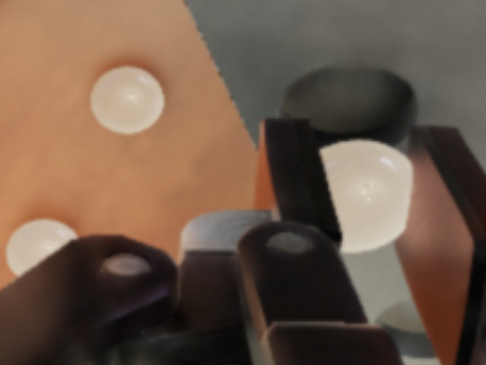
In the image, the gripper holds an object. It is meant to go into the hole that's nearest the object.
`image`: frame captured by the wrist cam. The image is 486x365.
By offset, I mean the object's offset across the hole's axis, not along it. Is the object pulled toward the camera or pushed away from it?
pushed
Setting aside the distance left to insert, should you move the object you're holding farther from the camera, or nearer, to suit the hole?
Nearer
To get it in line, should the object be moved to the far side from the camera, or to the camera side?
To the camera side, 2 mm.
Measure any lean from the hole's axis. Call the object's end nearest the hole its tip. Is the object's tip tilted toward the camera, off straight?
No.
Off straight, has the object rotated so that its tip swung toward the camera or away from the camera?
Away from the camera
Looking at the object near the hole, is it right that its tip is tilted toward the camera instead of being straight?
No
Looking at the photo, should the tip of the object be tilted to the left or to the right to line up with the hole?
To the right.
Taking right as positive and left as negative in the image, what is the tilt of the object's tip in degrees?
-5°
